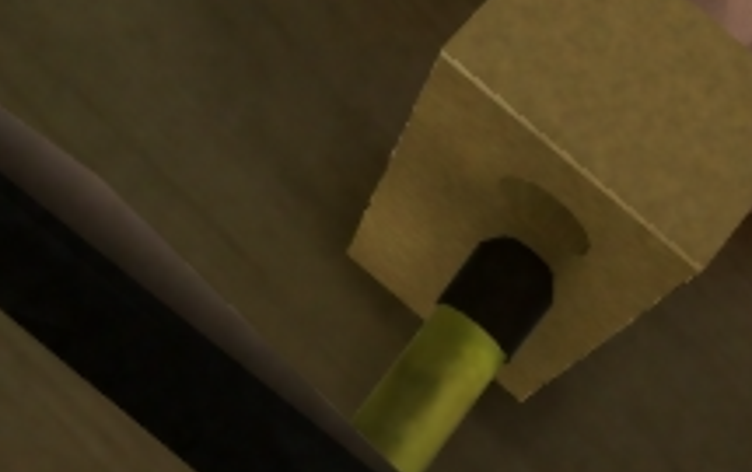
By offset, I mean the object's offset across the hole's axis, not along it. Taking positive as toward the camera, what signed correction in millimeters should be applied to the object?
+7.3 mm
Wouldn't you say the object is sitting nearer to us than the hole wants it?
No
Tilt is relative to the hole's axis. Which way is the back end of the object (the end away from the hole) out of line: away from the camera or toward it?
Away from the camera
